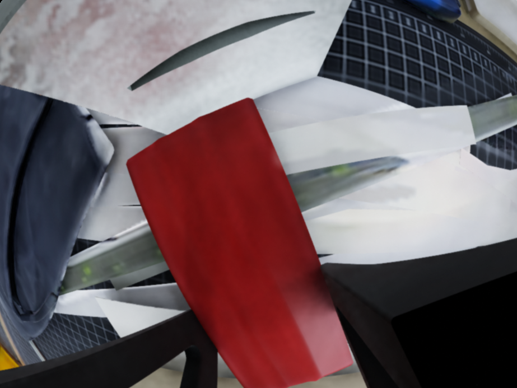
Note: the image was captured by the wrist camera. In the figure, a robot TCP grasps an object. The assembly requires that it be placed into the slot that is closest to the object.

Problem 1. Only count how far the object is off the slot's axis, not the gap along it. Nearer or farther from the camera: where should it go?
nearer
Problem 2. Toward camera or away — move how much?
23.3 mm toward the camera.
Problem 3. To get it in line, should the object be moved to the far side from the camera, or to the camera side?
To the camera side, 23.3 mm.
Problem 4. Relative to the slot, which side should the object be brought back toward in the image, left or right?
Right
